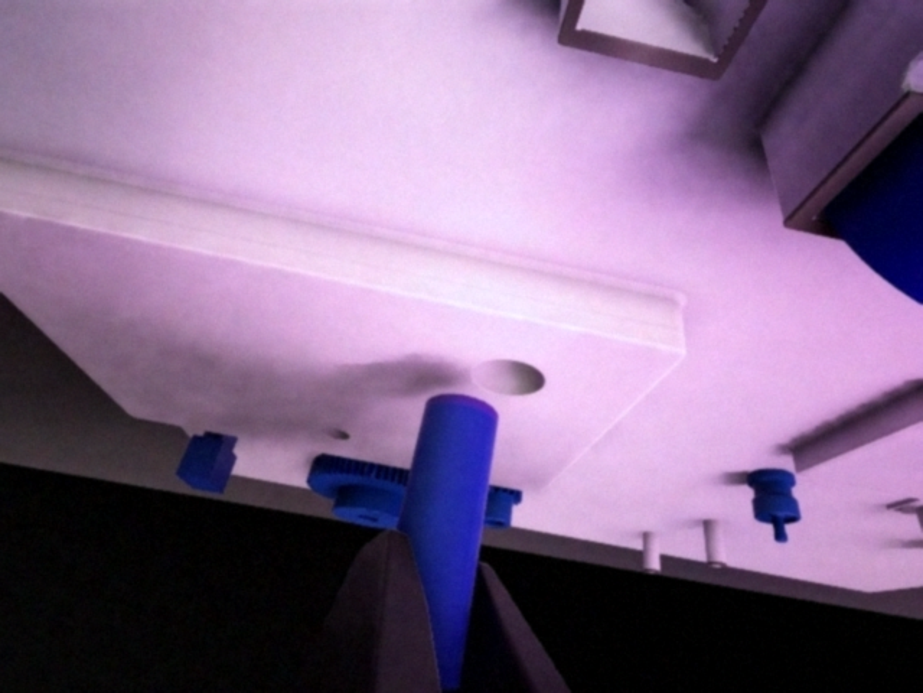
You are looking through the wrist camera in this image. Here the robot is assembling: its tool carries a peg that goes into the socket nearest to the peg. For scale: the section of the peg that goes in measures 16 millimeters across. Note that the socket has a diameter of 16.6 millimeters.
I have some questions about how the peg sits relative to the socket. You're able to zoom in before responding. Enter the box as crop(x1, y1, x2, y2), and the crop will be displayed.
crop(270, 270, 680, 680)
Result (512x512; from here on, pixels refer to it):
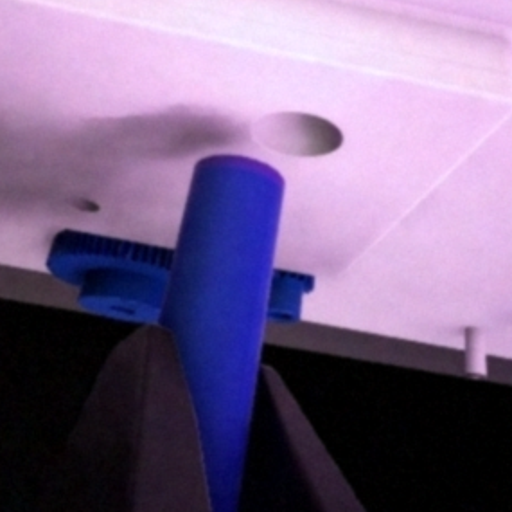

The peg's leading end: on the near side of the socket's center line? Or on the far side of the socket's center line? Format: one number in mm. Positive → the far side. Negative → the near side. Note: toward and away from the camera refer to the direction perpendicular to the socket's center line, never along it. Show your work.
Leading end at (239, 174), socket at (296, 136)
Gap along the axis ≈ 10.9 mm
Pushed straight in, it lands at (248, 120)
Its miss has a component of 9.5 px to the near side
Scale that way ≈ 2.67 px/mm
Offset = 9.5 / 2.67 = 3.6 mm
Answer: -3.6

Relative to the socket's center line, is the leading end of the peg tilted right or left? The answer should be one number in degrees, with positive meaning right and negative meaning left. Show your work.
Leading end at (239, 174)
30 mm back along its center line: (204, 358)
If it were straight, that would be at (210, 359)
The difference has a component of 6.8 px left
At about 6.76 px/mm, that's 6.8 / 6.76 = 1.0 mm
Its rear end leans asin(1.0 / 30) = 2° that way, so its leading end points right
Answer: 2

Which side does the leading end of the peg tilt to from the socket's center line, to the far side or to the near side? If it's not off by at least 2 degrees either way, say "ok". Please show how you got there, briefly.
If it were straight, the peg would be seen about 65° from end-on
It's seen about 66° from end-on
Its rear end leans 66 - 65 = 1° to the far side, so its leading end points to the near side
Answer: ok

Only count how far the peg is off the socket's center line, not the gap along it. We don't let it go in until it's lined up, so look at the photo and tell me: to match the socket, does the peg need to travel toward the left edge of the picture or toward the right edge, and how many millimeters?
Toward the right edge, 9.1 mm

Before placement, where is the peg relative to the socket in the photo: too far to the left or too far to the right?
It's too far to the left.

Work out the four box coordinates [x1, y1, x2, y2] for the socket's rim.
[251, 112, 342, 157]

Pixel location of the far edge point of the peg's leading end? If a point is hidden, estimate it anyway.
(239, 193)

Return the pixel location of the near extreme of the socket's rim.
(301, 113)

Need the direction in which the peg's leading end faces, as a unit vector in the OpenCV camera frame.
[0.18, -0.84, 0.52]

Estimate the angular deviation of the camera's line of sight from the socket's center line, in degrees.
61 degrees
